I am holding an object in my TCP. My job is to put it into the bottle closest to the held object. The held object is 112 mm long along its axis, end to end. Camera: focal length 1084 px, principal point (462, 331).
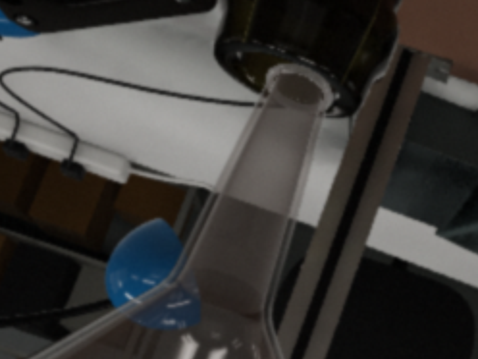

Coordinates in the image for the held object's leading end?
(300, 85)

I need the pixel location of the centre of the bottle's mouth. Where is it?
(286, 81)

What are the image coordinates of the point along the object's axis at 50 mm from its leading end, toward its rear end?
(205, 330)

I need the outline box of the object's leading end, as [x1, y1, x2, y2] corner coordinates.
[266, 61, 334, 108]

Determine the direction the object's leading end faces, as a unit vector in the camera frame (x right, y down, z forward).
[0.23, -0.87, 0.44]

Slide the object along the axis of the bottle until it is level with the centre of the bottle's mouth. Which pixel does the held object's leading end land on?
(305, 73)

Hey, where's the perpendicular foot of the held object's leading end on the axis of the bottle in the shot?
(281, 93)

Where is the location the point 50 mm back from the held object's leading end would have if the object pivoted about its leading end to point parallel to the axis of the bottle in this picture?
(199, 350)

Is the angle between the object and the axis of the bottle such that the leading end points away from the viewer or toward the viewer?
away

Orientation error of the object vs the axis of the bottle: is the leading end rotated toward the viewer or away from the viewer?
away

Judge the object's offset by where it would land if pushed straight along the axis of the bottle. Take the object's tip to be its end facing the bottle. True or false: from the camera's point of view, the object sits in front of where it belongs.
True

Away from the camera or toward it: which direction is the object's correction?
Away from the camera.
